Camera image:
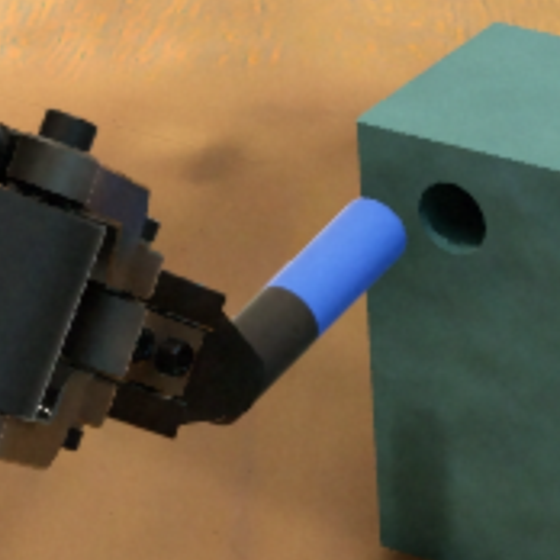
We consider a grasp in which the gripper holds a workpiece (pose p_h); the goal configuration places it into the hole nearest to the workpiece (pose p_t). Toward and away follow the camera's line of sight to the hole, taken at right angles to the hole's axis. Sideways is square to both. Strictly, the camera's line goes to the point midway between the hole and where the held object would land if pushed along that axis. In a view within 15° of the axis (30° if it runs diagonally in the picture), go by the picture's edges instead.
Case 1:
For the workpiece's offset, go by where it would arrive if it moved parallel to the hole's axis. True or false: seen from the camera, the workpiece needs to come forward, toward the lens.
True

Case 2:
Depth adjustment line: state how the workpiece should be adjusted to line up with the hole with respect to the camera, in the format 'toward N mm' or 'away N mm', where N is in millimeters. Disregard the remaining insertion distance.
toward 4.3 mm

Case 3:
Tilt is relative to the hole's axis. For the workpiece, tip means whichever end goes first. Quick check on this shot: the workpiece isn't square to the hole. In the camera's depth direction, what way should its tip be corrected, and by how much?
Away from the camera, 6.3°

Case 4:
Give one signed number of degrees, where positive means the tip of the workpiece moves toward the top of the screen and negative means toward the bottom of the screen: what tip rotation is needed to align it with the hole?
-6.6

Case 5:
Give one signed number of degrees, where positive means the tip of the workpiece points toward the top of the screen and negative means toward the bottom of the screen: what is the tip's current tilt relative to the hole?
6.6

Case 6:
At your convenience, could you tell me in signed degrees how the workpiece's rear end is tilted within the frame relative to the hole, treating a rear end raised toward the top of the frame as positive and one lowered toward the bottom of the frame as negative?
-6.6°

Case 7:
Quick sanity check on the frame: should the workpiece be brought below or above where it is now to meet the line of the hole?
Below

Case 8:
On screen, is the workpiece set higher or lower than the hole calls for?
higher

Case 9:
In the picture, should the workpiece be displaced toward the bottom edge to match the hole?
Yes
